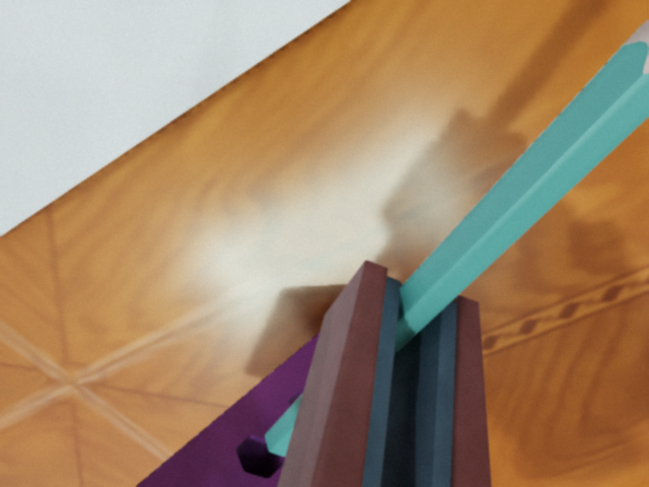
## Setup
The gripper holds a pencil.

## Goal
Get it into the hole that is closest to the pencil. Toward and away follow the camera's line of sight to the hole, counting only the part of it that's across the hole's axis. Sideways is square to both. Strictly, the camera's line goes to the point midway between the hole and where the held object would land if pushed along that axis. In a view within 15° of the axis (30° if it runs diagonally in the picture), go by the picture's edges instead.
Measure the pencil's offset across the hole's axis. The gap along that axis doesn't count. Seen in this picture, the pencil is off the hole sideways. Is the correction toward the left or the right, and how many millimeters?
Toward the left, 2.7 mm

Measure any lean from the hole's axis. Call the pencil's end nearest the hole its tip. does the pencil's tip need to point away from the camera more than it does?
no

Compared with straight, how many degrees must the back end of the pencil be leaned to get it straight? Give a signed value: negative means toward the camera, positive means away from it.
+13°

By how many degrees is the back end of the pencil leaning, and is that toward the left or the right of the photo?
7°, toward the right.
